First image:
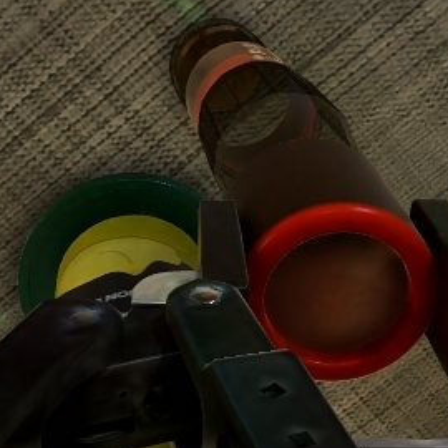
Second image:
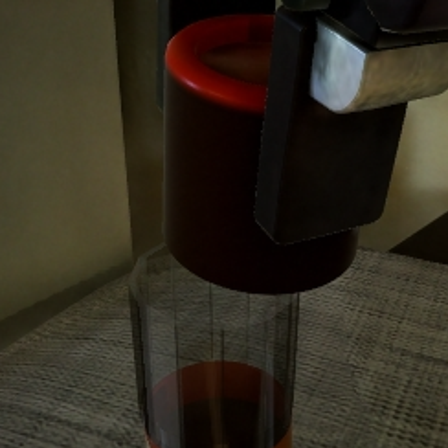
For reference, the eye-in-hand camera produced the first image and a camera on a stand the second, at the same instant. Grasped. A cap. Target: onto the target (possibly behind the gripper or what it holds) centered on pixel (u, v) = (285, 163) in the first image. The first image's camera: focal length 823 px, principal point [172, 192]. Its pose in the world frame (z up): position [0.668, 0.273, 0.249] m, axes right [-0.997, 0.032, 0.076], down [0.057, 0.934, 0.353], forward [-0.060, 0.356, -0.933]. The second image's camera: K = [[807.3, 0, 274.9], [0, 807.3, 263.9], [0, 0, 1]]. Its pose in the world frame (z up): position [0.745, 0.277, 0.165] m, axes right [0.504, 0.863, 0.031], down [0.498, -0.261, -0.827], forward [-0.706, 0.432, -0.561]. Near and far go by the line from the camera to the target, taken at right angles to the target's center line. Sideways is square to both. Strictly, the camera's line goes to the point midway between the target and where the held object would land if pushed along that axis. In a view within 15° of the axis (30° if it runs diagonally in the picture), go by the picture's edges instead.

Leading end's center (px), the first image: [305, 218]
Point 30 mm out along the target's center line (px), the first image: [317, 213]
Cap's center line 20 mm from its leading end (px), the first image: [319, 259]
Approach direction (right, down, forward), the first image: [-0.08, -0.35, 0.93]
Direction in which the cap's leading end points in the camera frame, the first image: [0.01, -0.39, 0.92]
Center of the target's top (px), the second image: [216, 276]
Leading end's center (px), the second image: [260, 233]
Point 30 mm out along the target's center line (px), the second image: [214, 132]
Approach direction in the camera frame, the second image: [-0.03, 0.83, 0.56]
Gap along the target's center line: 4 mm
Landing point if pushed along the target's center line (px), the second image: [260, 250]
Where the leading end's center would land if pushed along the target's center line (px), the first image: [302, 211]
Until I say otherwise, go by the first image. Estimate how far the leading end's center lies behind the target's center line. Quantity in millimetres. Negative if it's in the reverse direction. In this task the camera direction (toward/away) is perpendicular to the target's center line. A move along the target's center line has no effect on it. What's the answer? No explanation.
12
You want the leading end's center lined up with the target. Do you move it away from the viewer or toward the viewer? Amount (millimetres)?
12 mm toward
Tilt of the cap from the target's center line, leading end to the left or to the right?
Right
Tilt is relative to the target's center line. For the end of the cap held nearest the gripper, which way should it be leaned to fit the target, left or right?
right
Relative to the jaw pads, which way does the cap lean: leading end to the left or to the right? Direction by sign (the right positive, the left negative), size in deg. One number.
1
